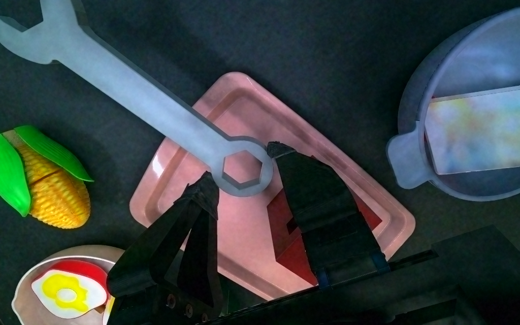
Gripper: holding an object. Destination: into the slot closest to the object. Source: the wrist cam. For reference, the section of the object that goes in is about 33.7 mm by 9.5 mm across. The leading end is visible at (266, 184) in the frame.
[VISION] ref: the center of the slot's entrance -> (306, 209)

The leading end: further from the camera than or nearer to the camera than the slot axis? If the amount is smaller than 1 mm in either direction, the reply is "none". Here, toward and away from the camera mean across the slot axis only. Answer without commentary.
further
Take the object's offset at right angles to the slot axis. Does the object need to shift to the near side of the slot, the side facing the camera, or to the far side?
near
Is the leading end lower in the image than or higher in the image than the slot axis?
lower
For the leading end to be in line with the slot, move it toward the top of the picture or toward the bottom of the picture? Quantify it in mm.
2.2 mm up
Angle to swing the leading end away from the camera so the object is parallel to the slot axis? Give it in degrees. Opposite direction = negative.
-0.9
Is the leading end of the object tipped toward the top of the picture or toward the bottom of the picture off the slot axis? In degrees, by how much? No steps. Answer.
0.1° up
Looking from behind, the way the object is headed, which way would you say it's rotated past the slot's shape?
Clockwise.
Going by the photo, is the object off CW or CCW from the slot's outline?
It's off 6.2° CW.
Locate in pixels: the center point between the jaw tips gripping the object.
(241, 161)
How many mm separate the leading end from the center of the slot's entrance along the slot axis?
30.7 mm
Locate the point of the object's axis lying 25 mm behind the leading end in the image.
(234, 161)
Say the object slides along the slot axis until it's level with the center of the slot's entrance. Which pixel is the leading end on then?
(301, 210)
